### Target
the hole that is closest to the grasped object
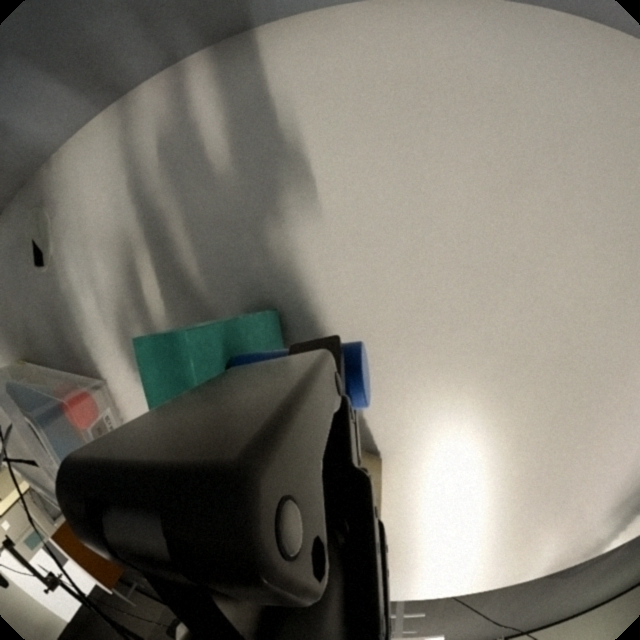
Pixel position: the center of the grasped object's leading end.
(242, 383)
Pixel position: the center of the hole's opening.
(240, 384)
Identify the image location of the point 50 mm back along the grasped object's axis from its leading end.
(343, 376)
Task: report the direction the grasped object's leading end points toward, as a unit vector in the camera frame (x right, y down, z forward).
[-0.96, 0.13, 0.24]
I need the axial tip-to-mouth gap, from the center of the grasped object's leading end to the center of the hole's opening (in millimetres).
2.6 mm
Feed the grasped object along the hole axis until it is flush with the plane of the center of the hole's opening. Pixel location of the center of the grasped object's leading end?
(238, 384)
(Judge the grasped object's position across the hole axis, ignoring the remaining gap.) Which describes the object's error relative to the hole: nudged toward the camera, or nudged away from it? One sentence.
It's nudged toward the camera.
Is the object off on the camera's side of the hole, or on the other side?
the camera's side
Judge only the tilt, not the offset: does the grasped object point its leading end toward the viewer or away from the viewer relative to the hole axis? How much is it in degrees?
toward, 0.1 degrees
